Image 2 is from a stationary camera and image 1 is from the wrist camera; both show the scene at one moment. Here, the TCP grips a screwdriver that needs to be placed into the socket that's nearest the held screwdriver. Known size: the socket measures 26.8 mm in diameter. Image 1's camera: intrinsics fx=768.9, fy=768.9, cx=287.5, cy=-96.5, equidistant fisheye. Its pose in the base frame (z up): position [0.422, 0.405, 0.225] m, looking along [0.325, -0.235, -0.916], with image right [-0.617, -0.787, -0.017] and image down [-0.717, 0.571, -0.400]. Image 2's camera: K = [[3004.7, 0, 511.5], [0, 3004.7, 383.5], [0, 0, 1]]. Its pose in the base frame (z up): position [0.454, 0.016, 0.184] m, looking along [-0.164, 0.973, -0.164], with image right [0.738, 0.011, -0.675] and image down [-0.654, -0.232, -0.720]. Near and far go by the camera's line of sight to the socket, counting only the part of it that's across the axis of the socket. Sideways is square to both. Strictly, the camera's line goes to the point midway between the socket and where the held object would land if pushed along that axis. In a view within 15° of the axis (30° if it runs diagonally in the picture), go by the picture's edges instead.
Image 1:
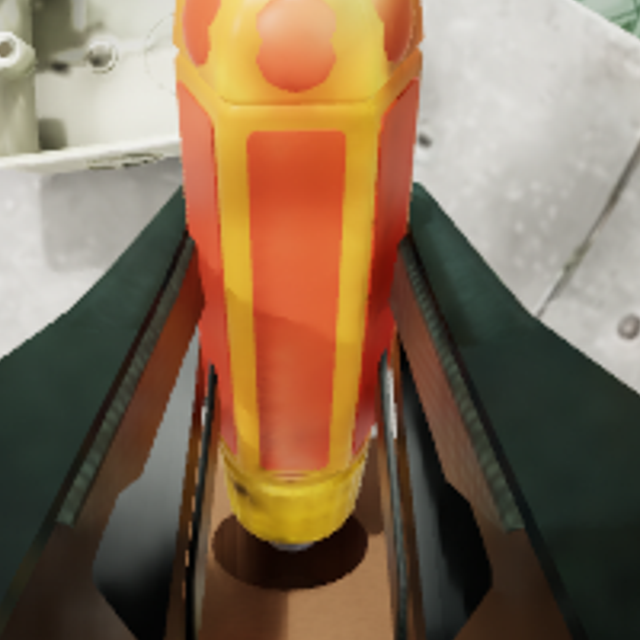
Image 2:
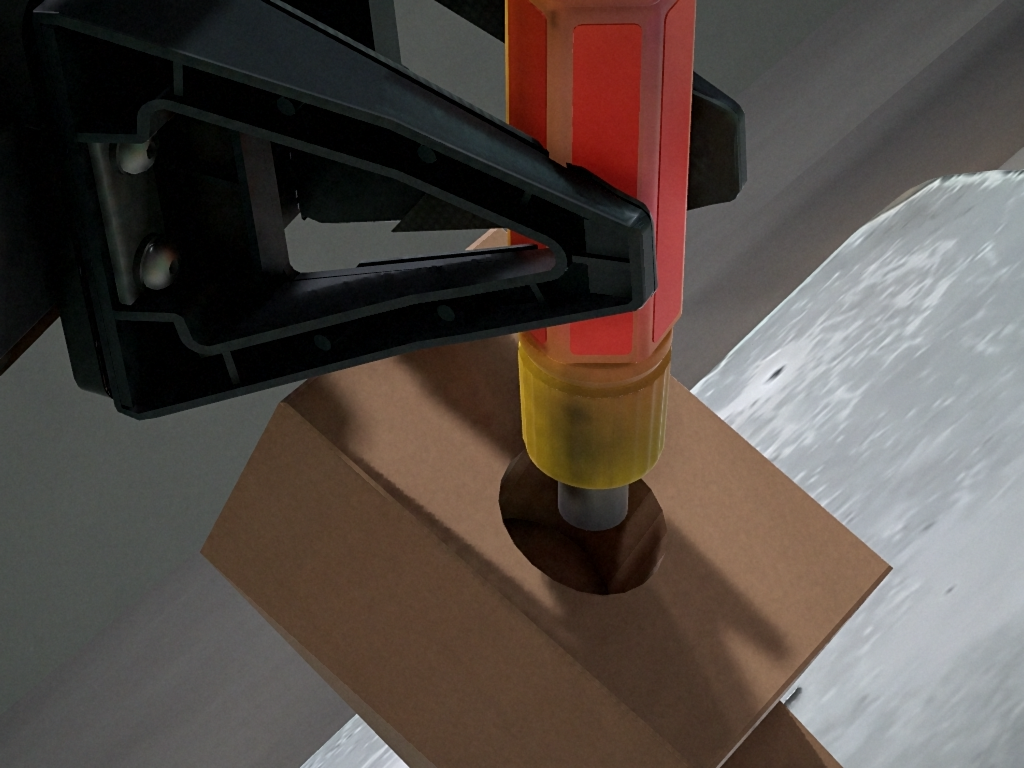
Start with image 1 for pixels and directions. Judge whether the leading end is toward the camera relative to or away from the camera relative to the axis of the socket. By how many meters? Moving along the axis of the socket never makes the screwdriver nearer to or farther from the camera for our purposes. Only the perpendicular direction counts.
away, 0.0006 m
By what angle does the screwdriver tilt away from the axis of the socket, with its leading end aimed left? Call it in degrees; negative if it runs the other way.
0
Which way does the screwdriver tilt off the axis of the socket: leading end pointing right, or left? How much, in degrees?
0 degrees
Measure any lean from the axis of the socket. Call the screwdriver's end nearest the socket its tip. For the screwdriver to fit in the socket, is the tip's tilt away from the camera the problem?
Yes
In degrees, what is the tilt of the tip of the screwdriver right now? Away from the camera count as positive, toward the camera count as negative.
+24°
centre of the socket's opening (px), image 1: (290, 541)
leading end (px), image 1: (292, 528)
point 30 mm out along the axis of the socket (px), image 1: (288, 406)
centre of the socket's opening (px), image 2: (583, 516)
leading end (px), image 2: (592, 510)
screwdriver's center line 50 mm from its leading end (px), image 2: (597, 246)
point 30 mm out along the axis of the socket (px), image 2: (663, 401)
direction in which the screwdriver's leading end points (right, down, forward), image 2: [0.00, 0.75, 0.67]
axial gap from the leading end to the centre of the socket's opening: 0.0028 m
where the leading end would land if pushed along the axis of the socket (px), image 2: (585, 520)
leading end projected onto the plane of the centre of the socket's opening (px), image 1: (292, 539)
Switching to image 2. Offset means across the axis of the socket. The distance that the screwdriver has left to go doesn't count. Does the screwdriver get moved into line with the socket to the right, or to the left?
left
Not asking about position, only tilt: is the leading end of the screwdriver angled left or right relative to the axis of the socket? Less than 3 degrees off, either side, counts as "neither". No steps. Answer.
right
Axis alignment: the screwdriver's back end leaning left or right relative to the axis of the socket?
left
